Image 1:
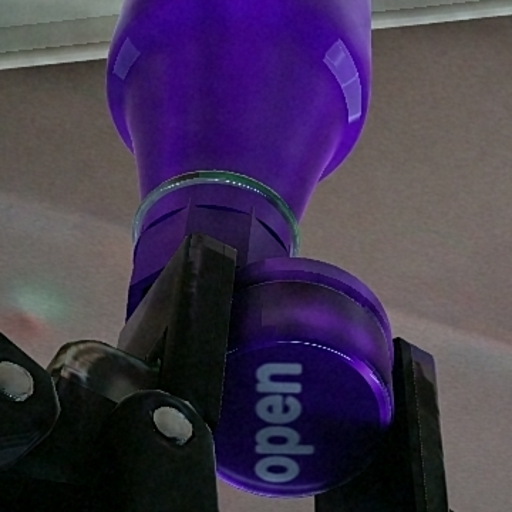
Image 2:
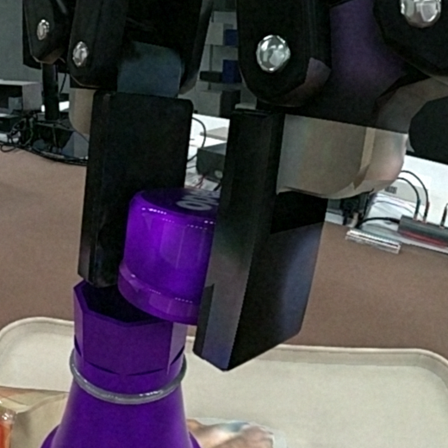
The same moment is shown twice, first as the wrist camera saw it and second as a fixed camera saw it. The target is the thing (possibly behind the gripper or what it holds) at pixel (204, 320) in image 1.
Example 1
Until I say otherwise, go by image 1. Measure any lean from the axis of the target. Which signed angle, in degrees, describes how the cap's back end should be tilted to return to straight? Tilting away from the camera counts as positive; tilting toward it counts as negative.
+9°
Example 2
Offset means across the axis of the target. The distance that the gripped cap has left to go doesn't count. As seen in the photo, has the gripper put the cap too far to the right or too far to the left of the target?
It has put it too far to the right.
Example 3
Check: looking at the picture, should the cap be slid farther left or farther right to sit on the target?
Farther left
